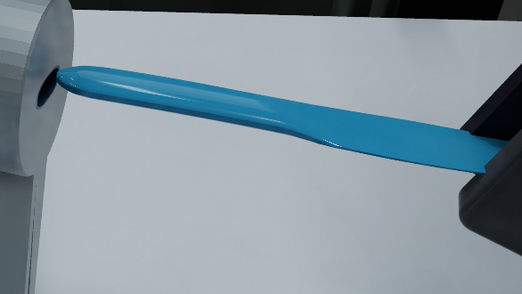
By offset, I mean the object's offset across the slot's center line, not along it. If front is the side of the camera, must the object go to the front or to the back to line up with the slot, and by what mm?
To the back, 4.5 mm.

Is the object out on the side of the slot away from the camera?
No

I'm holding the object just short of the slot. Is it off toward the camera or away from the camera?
It's off toward the camera.

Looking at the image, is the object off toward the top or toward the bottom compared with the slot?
It's off toward the top of the image.

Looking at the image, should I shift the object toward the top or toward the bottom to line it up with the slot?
Shift it toward the bottom of the image.

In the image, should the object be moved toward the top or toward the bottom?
Bottom
